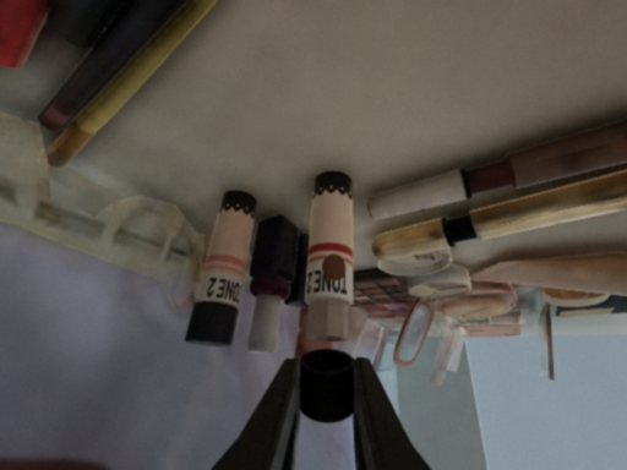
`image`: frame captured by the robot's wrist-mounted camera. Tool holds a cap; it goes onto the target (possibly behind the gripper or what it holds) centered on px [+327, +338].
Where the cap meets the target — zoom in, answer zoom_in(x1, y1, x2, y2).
zoom_in(280, 310, 410, 440)
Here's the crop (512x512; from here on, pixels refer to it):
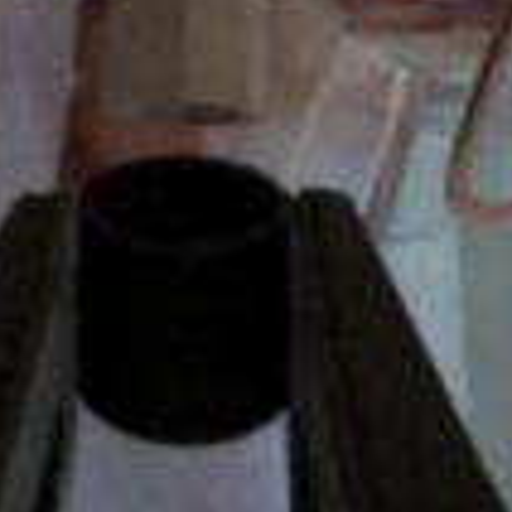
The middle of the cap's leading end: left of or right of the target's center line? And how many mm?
0 mm
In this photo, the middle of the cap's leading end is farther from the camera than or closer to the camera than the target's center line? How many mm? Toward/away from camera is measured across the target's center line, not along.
Unclear from this view: probably between 14 mm closer and 0 mm. I'd look again from closer, or from another side.
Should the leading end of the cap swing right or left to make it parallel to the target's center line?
right
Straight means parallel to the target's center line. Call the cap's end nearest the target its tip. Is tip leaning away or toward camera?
toward
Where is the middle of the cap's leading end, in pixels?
[183, 196]
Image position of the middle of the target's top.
[185, 114]
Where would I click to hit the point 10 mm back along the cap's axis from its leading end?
[183, 310]
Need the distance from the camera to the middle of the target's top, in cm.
11.0 cm
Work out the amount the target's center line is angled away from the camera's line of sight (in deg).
82
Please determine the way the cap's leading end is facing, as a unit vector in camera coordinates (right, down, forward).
[0.00, -1.00, 0.00]
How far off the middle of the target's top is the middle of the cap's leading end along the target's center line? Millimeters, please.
7 mm
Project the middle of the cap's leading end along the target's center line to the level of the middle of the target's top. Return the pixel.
[186, 110]
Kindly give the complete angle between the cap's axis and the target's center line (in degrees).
28
